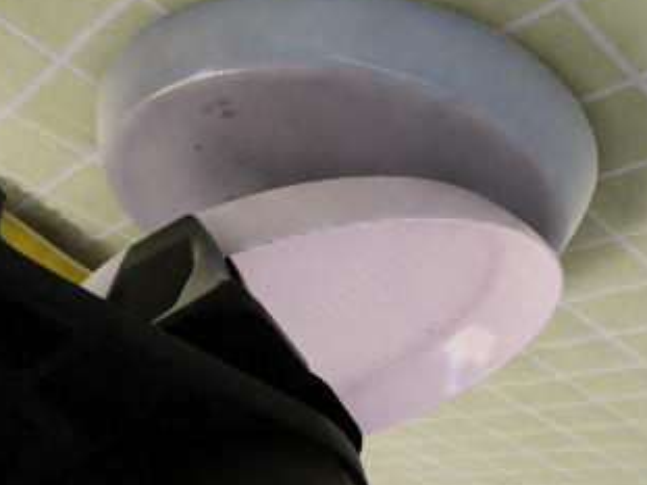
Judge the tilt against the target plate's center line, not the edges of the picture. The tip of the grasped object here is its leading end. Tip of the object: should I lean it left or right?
Right.
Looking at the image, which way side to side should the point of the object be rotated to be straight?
Right
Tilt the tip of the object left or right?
Right
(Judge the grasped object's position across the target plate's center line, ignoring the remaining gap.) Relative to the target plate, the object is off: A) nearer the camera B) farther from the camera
B
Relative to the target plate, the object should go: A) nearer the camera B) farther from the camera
A
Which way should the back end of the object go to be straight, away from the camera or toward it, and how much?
Away from the camera, 5 degrees.
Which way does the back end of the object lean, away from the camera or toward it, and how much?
Toward the camera, 5 degrees.
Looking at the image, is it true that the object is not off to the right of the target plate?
Yes
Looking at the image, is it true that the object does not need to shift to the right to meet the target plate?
No
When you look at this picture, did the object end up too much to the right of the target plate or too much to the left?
left
